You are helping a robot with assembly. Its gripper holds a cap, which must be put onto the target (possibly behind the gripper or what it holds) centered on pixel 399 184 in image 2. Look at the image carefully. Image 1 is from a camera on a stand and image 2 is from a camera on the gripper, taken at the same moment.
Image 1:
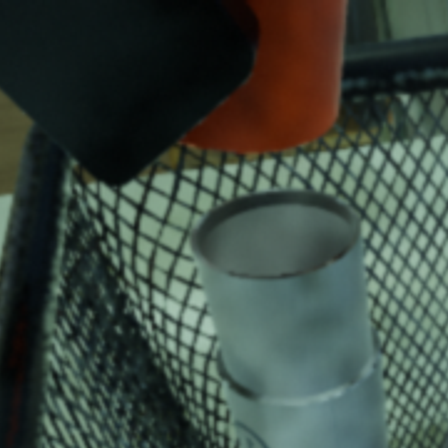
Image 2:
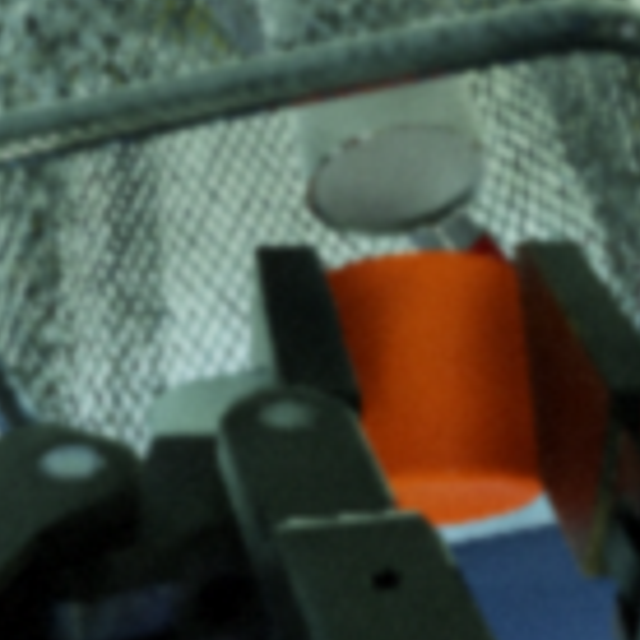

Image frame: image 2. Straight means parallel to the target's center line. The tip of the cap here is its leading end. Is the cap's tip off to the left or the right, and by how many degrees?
The right, 6°
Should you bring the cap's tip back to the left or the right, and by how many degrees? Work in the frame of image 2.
The left, 6°
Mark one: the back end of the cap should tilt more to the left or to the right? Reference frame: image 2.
right
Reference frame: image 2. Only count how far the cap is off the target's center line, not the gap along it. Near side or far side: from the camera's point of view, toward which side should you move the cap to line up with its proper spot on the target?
Far side
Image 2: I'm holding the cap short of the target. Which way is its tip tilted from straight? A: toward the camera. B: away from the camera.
A
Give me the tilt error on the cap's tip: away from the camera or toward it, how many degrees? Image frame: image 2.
Toward the camera, 11°
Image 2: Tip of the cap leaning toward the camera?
Yes
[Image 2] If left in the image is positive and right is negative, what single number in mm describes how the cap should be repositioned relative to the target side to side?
-2.0 mm
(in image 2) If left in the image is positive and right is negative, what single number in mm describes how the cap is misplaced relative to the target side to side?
+2.0 mm
